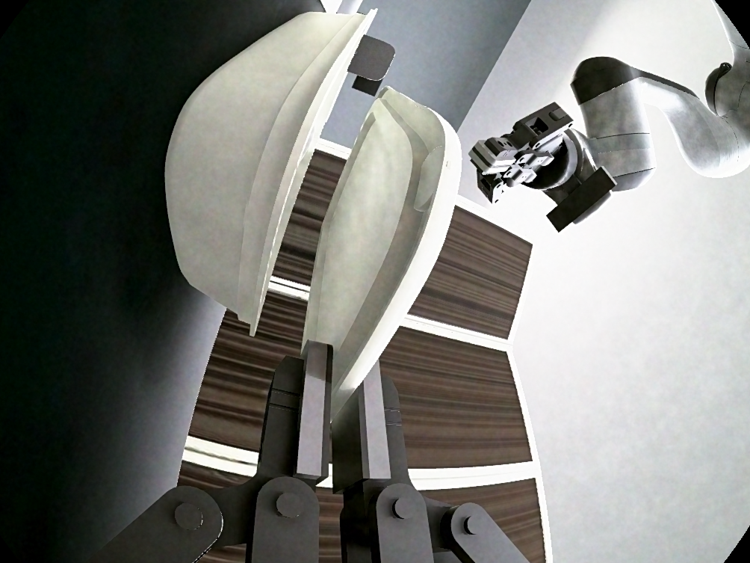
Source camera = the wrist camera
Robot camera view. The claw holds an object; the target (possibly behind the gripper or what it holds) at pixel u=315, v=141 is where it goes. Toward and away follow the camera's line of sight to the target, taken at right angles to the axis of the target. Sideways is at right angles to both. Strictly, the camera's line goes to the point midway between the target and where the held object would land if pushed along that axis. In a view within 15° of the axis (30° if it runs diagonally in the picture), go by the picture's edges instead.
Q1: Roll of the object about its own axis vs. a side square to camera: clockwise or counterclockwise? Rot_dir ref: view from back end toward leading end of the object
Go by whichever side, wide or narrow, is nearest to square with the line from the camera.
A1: Counterclockwise
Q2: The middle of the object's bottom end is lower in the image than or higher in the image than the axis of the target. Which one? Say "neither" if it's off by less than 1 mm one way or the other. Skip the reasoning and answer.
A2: Lower
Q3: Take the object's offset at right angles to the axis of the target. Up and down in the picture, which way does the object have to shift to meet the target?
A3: Up
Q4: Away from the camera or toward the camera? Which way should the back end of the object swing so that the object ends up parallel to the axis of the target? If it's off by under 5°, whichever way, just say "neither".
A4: neither
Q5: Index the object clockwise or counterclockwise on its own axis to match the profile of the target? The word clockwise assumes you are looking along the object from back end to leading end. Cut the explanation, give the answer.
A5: Counterclockwise
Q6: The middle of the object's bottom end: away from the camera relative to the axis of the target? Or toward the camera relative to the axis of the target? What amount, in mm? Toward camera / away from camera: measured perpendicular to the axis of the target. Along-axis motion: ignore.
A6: Can't tell exactly from this view: probably between 23.0 mm toward and 3.0 mm away. A closer look or another angle would help.
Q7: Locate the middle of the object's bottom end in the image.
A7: (343, 206)
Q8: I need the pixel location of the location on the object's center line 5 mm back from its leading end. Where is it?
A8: (353, 209)
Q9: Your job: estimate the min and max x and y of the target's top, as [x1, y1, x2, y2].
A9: [250, 4, 378, 354]
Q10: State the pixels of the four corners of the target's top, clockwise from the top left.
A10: (378, 4), (250, 354), (298, 148), (318, 140)
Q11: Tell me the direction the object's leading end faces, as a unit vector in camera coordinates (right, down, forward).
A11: [-0.92, -0.27, -0.29]
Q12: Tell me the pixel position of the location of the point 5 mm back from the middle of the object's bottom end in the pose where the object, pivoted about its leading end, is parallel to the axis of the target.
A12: (353, 209)
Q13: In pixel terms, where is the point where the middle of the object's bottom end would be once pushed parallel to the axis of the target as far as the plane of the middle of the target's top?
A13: (296, 190)
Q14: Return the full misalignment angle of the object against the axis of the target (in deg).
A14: 1
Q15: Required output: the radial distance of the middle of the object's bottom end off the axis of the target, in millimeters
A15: 28.6
